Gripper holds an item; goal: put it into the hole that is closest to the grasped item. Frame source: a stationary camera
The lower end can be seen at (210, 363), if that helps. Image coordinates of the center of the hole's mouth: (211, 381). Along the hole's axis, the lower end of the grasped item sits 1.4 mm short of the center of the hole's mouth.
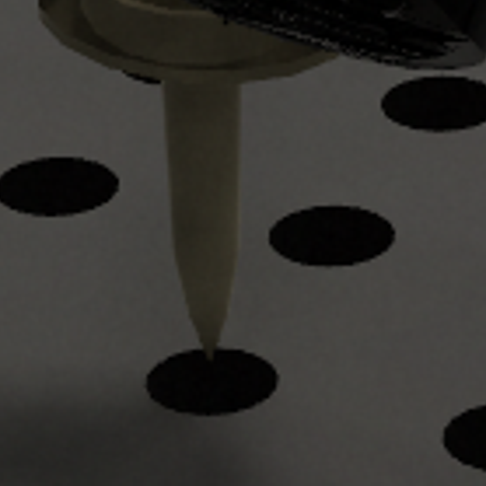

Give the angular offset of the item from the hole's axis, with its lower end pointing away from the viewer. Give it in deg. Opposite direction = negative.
+8.2

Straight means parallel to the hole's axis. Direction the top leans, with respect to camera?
Toward the camera.

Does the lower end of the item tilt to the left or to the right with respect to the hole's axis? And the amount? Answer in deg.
0.6° left
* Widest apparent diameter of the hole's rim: 132 px
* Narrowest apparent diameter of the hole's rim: 67 px
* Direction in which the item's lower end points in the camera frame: [-0.02, 0.76, 0.65]
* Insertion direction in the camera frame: [0.01, 0.84, 0.54]
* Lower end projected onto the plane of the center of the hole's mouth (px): (210, 378)
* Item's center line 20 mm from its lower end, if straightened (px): (199, 132)
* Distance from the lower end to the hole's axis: 0.4 mm
